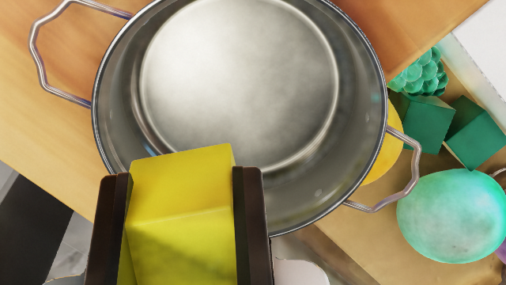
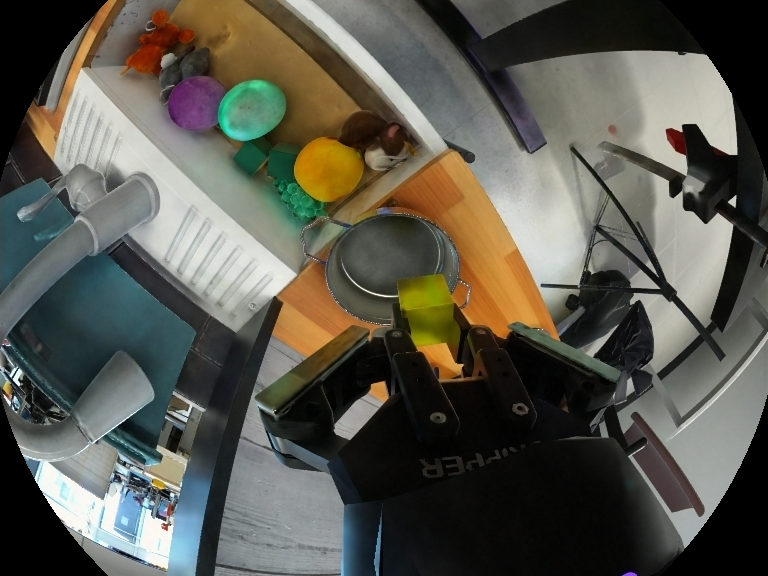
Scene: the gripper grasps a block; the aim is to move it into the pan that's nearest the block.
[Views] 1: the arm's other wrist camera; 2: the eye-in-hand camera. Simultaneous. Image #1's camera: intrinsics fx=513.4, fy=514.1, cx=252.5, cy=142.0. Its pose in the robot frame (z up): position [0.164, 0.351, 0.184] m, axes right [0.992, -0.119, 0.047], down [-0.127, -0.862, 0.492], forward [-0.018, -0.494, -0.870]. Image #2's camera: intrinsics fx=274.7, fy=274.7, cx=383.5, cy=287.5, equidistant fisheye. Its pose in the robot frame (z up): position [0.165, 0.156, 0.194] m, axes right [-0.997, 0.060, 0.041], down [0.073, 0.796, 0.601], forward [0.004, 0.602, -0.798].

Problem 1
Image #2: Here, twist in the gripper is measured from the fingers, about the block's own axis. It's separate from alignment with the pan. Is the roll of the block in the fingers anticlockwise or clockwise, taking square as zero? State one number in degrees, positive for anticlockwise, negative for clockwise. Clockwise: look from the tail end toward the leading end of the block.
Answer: 9
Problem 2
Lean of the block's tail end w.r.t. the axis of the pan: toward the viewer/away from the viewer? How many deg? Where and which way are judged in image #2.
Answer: toward, 1°
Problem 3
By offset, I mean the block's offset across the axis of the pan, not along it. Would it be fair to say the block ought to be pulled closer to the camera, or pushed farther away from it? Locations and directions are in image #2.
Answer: pushed
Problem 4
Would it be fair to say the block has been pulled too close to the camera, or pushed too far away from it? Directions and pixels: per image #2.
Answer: pulled
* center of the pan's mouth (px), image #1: (241, 127)
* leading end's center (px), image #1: (193, 194)
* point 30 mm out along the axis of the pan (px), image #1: (244, 176)
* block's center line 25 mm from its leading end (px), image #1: (188, 253)
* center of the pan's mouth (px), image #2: (393, 277)
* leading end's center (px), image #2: (421, 296)
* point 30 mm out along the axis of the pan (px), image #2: (396, 304)
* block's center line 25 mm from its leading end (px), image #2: (427, 323)
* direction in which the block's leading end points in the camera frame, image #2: [-0.05, -0.59, 0.81]
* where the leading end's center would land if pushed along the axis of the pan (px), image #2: (414, 270)
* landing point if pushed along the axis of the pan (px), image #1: (198, 144)
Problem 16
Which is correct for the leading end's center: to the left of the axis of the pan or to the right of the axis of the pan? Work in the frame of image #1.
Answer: left
